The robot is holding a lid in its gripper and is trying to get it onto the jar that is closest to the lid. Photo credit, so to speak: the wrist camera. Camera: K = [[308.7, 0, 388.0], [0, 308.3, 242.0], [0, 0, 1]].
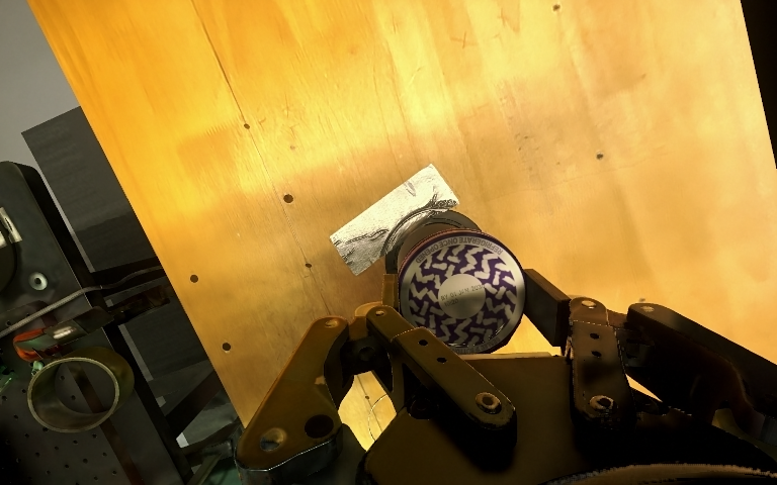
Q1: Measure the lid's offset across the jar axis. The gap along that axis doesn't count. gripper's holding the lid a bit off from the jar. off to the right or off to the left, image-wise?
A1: to the left

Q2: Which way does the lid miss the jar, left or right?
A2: left

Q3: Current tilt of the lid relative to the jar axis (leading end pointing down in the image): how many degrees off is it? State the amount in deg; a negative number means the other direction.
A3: -1

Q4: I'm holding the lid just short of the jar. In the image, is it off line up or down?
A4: up

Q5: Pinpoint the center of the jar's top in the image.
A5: [470, 310]

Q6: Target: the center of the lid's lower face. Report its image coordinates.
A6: [458, 291]

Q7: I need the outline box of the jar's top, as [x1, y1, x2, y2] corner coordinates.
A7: [419, 260, 521, 358]

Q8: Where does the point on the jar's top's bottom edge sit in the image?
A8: [468, 359]

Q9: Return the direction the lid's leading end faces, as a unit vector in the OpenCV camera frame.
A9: [0.02, -0.17, 0.99]

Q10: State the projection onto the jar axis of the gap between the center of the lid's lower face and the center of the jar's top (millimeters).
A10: 13.9 mm

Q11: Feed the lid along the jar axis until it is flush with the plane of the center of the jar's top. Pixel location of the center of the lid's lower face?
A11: [453, 283]

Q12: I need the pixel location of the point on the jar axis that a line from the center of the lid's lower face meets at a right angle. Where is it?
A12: [476, 320]

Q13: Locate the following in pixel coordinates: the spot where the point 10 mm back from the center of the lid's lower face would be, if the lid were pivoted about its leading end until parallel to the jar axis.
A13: [462, 297]
